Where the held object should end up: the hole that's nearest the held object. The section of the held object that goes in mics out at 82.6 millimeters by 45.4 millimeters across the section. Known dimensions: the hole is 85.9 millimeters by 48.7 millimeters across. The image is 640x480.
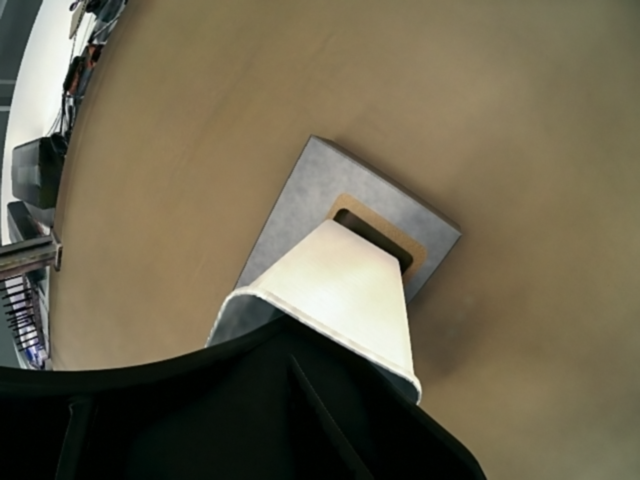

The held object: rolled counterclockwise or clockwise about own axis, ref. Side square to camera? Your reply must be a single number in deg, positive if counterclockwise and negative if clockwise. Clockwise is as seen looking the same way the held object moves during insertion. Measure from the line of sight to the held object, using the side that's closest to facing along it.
-8
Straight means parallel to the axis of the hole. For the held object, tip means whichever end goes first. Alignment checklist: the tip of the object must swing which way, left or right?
right
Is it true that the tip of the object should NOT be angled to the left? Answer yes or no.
yes
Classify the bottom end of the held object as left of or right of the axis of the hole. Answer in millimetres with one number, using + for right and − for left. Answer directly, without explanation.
-3.6
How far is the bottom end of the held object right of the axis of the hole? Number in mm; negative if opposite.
-3.6
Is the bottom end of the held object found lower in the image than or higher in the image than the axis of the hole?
lower
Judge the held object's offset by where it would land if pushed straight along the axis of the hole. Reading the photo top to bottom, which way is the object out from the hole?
Toward the bottom
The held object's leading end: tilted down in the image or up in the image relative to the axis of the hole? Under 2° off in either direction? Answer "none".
up
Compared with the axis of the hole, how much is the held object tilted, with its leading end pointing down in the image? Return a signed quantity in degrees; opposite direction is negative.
-5
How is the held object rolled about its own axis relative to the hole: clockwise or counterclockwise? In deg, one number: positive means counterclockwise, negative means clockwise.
1
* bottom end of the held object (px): (326, 298)
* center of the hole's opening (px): (337, 291)
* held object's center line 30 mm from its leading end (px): (313, 326)
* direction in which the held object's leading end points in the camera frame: [0.22, -0.29, 0.93]
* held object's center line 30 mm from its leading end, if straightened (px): (302, 320)
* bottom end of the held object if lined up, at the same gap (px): (332, 296)
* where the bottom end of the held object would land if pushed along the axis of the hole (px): (331, 293)
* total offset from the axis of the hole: 3.9 mm
